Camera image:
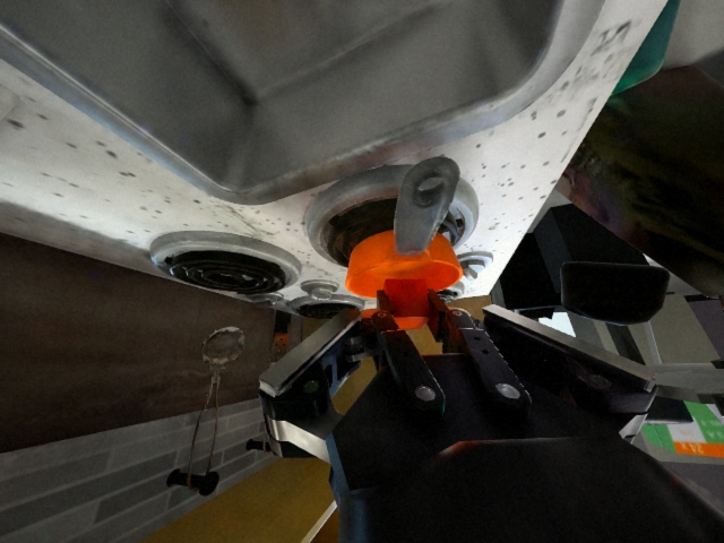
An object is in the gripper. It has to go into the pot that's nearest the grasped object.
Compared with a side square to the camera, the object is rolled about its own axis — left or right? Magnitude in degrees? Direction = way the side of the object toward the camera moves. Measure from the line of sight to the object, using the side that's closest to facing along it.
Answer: right, 14°
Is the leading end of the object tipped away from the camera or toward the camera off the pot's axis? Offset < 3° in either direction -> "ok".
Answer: away
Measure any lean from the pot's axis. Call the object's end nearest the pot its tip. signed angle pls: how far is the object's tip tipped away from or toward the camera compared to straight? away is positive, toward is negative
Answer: +8°
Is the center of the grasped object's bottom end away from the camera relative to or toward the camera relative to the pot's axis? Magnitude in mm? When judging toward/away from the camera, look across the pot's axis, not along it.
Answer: Hard to tell from this view: somewhere between 7.0 mm toward and 6.0 mm away. A closer look or another angle would help.
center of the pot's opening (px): (402, 283)
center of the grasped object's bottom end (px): (401, 287)
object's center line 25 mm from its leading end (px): (405, 318)
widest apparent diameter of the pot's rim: 111 px
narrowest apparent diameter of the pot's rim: 35 px
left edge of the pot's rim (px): (350, 289)
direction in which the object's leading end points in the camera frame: [-0.01, -0.87, 0.50]
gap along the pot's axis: 2.9 mm
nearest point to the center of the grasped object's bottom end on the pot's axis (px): (402, 287)
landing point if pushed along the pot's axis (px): (401, 283)
